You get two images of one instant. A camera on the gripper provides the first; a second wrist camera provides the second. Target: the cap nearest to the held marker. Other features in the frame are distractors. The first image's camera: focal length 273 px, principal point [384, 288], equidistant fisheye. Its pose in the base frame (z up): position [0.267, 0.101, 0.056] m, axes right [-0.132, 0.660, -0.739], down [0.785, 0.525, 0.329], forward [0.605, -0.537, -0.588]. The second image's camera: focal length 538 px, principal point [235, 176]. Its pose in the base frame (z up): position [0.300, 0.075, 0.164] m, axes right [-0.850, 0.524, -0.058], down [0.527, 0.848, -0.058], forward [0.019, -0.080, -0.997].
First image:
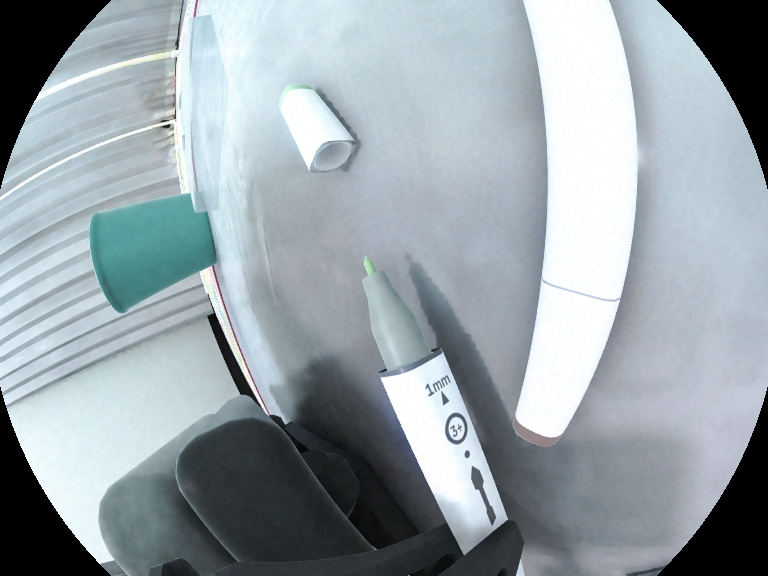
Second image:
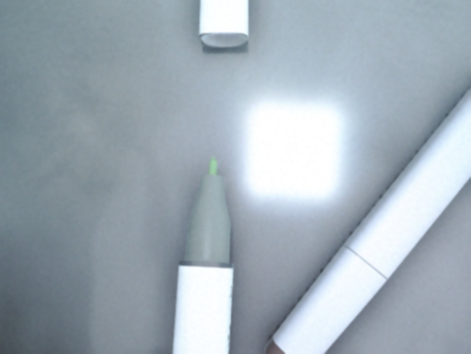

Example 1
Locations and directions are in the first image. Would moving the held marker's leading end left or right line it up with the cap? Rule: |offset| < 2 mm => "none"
Right
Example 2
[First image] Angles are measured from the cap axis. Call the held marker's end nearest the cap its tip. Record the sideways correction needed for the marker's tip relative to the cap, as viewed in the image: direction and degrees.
Left, 6°
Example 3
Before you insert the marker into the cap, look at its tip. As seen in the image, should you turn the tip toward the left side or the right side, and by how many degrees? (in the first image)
The left side, 6 degrees
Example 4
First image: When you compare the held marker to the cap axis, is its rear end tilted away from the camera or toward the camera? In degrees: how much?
Toward, 3°
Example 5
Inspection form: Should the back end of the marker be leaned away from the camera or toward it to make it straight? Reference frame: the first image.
The back end should be leaned 3° away from the camera.
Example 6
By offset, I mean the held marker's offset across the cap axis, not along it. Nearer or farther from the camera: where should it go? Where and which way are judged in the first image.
farther
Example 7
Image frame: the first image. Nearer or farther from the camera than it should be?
nearer
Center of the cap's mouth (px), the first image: [332, 157]
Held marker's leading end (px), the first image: [365, 255]
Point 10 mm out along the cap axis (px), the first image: [346, 179]
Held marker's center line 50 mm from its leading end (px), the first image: [438, 429]
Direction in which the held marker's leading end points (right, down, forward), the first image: [-0.38, -0.91, 0.17]
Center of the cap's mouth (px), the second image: [224, 40]
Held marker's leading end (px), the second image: [213, 155]
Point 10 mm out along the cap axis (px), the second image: [223, 74]
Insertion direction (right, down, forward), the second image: [0.01, -1.00, 0.06]
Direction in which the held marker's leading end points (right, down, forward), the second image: [0.05, -0.98, 0.17]
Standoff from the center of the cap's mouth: 34.7 mm
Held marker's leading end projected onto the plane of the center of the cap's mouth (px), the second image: [215, 33]
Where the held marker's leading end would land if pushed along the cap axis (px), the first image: [313, 163]
